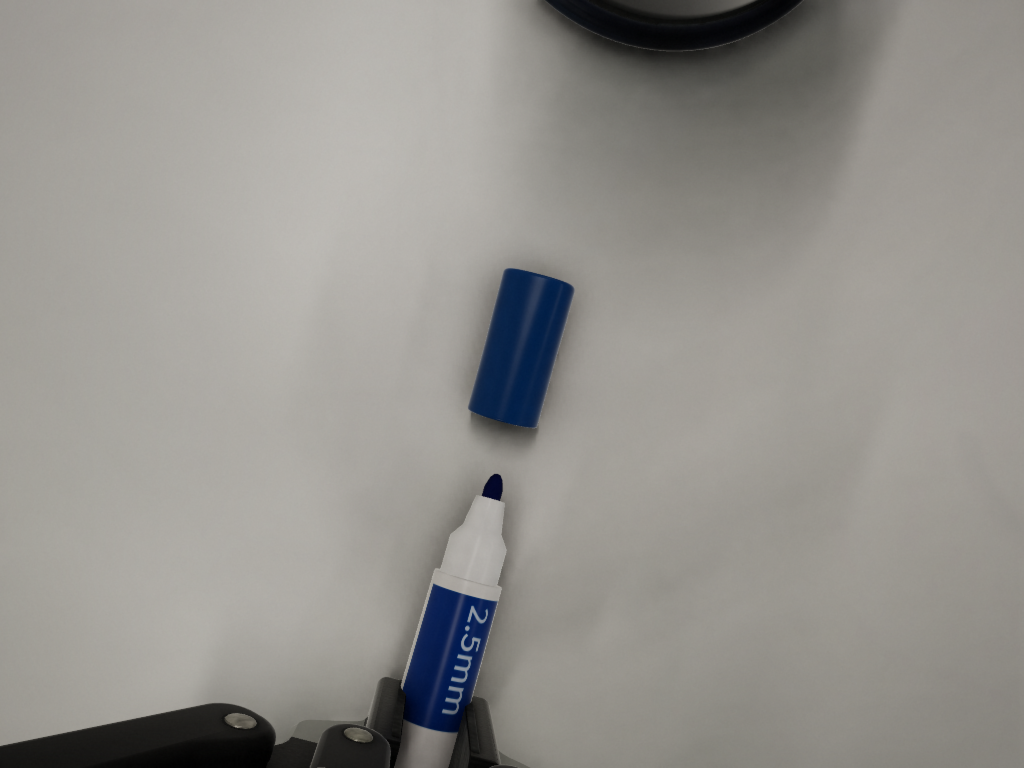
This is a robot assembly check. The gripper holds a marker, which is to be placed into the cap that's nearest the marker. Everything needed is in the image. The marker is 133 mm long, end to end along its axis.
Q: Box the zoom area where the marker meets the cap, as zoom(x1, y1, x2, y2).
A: zoom(360, 360, 620, 620)
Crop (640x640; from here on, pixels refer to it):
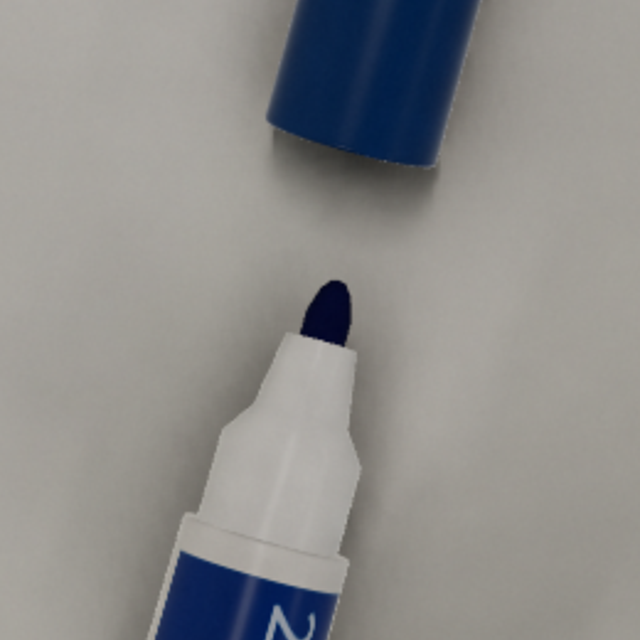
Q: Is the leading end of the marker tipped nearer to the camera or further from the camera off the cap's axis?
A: Further
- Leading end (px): [339, 279]
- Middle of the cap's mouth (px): [349, 143]
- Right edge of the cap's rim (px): [423, 163]
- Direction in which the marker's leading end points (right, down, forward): [0.27, -0.94, 0.20]
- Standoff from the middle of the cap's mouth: 12.9 mm
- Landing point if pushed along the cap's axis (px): [375, 146]
